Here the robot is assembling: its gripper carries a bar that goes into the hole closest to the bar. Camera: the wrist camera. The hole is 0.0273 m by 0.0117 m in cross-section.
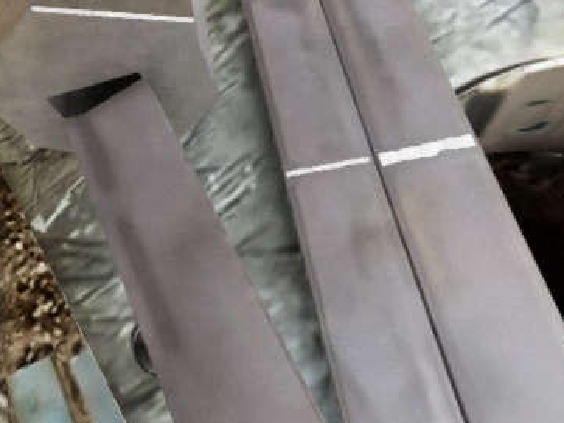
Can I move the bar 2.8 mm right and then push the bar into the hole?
Not yet. That move goes the wrong way. Swing the bar's back end 17 deg left and 5 deg away from the camera, pivoting on its leading end. Turn it 4 deg clockwise, as seen from its back end. Shift the bar 2.8 mm left. Then guide it straight in.
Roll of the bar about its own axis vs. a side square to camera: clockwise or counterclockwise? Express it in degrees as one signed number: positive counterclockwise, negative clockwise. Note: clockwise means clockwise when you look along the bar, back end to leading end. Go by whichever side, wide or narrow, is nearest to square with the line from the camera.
12
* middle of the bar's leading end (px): [109, 108]
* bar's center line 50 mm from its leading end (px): [186, 282]
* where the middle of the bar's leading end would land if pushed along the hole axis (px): [108, 95]
